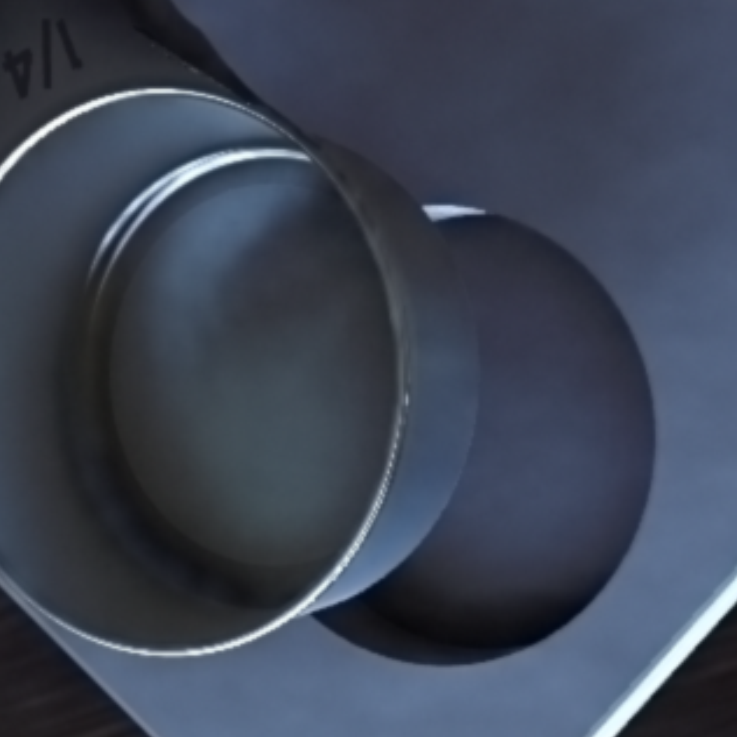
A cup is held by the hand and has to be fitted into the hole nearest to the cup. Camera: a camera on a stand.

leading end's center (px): x=270, y=377
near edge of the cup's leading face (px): x=484, y=360
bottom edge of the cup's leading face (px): x=284, y=610
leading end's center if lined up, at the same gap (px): x=347, y=450
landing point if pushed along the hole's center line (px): x=363, y=374
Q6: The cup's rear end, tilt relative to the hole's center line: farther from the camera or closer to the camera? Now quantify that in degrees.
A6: farther, 4.1°
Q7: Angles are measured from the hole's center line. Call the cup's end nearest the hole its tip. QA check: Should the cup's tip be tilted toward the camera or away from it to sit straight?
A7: The tip should be tilted 4.1° away from the camera.
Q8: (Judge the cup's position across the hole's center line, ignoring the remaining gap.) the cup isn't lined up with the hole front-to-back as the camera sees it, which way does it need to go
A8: forward, toward the camera
